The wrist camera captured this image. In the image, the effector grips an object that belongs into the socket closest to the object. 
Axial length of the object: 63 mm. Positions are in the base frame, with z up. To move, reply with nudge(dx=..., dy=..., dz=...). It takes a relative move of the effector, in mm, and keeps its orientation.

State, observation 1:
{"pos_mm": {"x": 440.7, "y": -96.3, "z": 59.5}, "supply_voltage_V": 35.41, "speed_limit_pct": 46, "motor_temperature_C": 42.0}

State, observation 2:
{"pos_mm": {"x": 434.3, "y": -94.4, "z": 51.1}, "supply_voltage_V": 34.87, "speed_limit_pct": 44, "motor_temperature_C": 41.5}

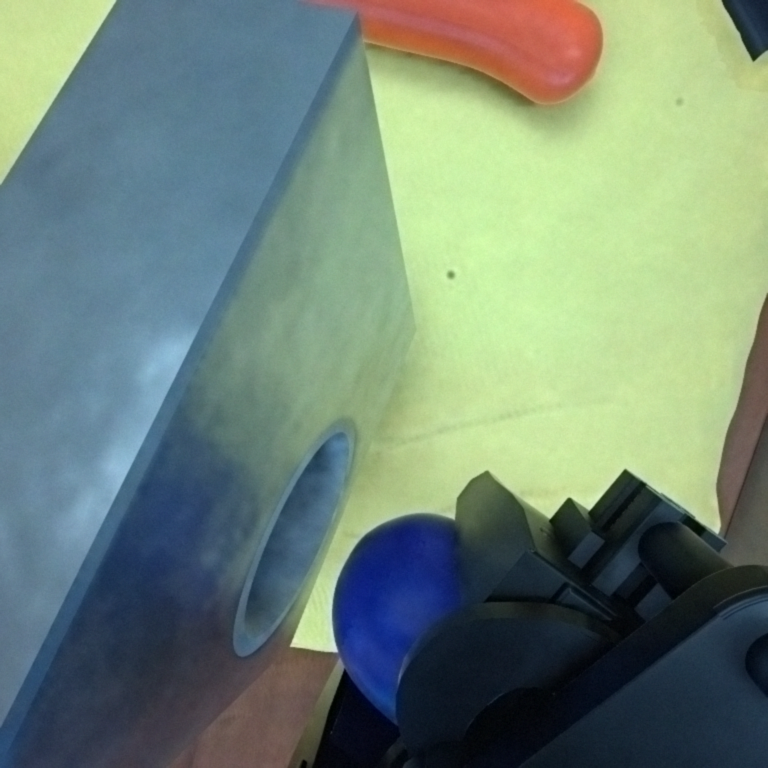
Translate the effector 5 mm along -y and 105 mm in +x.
nudge(dx=105.0, dy=-5.0, dz=0.0)

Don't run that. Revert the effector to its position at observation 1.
nudge(dx=6.4, dy=-1.9, dz=8.4)
